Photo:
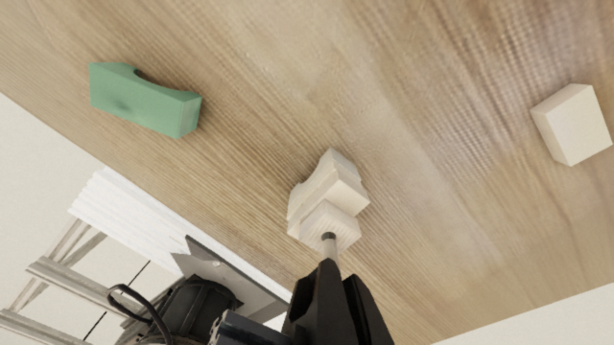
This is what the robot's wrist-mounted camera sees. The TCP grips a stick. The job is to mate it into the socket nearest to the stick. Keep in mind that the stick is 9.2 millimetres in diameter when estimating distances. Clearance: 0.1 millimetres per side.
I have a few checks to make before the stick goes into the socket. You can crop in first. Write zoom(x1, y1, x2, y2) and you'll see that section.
zoom(260, 190, 360, 290)
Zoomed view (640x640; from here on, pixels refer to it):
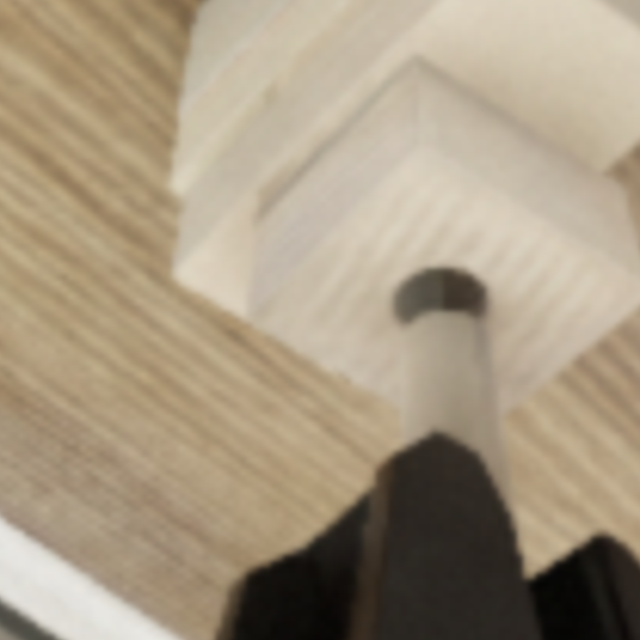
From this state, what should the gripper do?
Shift the stick 1.6 mm toward the camera. Then slide it straight in.
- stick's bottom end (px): (444, 343)
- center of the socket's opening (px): (441, 306)
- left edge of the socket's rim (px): (393, 308)
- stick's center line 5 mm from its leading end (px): (448, 381)
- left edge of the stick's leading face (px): (397, 346)
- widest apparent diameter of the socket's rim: 96 px
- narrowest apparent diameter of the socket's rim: 70 px
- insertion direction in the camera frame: [0.03, -0.46, 0.89]
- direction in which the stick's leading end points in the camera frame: [0.02, -0.45, 0.89]
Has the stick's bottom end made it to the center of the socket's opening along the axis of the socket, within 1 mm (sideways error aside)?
no
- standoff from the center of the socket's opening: 3.4 mm
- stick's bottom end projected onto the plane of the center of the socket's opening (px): (442, 317)
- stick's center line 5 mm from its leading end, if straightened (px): (447, 382)
